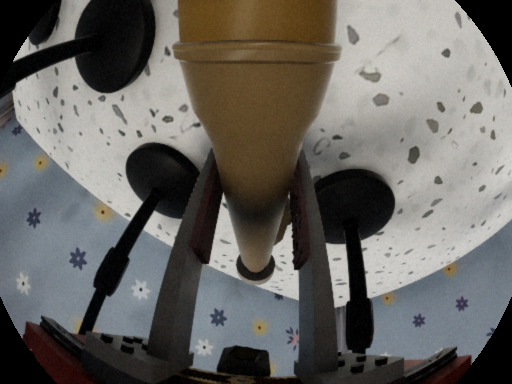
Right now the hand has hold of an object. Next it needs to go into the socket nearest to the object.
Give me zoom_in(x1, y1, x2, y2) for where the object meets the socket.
zoom_in(200, 200, 310, 310)
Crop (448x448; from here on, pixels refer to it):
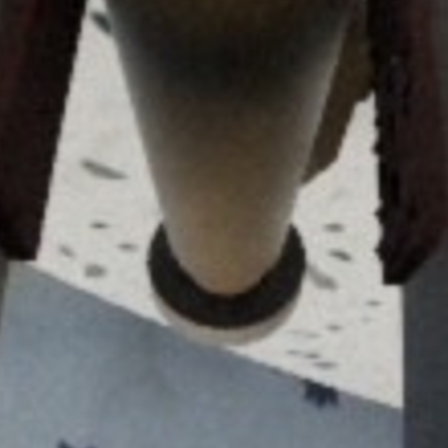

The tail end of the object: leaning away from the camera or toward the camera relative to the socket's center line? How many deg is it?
8° toward
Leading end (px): (226, 257)
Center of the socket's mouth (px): (226, 257)
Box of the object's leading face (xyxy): [185, 219, 267, 296]
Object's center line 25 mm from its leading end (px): (227, 227)
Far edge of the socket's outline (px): (227, 219)
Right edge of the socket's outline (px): (271, 258)

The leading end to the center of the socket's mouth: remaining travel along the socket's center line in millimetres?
Can't tell exactly from this far: probably 0 to 21 mm. A closer look would help.
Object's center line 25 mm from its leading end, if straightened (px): (227, 214)
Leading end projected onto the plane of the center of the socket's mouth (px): (226, 259)
